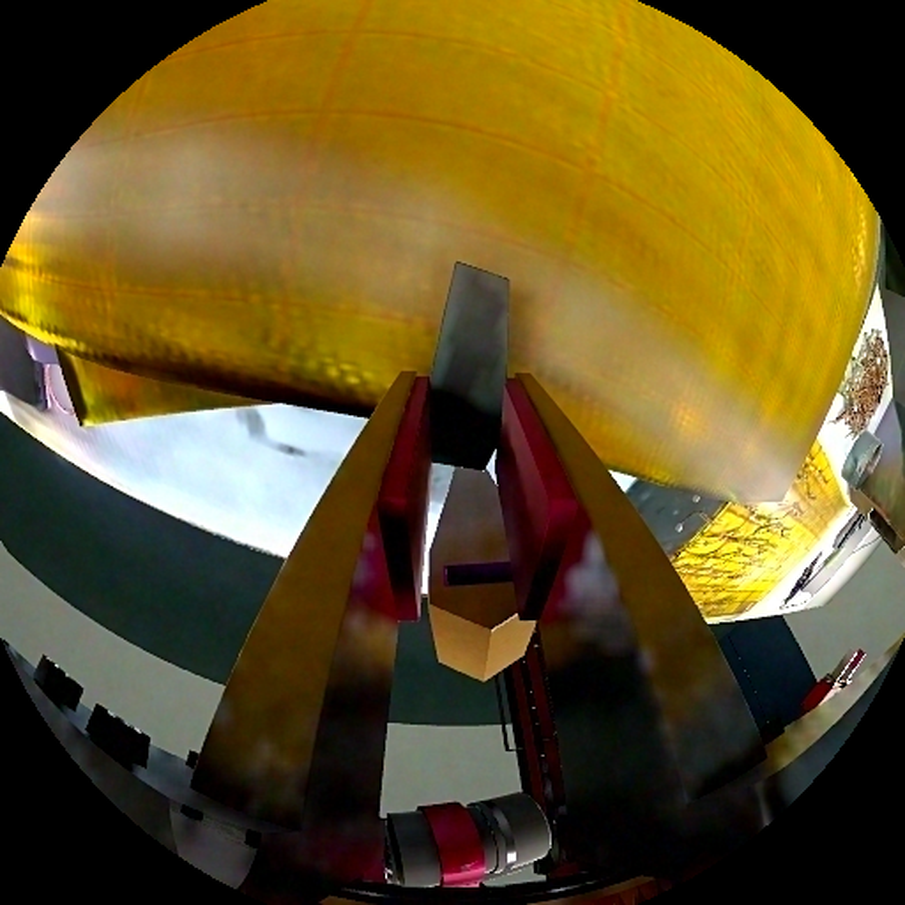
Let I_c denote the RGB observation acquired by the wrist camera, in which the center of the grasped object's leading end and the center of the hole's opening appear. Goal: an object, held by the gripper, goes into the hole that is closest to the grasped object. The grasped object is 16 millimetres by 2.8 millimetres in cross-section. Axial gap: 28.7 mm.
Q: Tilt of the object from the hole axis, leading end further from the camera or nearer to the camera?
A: Nearer
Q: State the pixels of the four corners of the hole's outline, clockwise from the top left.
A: (446,566), (518,561), (522,580), (447,585)
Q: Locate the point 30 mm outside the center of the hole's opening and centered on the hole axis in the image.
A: (488,487)
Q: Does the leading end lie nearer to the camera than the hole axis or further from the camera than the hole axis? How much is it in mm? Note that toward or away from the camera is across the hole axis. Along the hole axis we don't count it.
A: 8 mm further
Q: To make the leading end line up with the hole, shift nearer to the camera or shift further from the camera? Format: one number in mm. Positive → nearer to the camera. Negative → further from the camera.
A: 8
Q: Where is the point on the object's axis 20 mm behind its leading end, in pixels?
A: (470,382)
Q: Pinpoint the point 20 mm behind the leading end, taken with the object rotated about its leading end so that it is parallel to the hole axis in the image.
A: (462,385)
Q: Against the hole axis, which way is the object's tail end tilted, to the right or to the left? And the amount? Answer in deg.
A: 4° right
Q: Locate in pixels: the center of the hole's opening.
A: (484,573)
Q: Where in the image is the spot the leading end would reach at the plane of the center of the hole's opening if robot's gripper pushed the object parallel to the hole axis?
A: (465,549)
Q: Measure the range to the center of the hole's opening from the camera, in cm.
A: 9.1 cm
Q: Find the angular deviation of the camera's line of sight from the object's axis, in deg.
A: 58
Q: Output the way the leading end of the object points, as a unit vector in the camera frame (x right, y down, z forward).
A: [-0.04, 0.87, 0.50]
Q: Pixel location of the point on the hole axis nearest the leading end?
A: (488,492)
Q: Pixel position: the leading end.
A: (464,468)
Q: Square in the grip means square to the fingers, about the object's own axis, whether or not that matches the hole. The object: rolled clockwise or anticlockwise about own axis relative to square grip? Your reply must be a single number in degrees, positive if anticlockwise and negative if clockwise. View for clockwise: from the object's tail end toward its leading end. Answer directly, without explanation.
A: 1
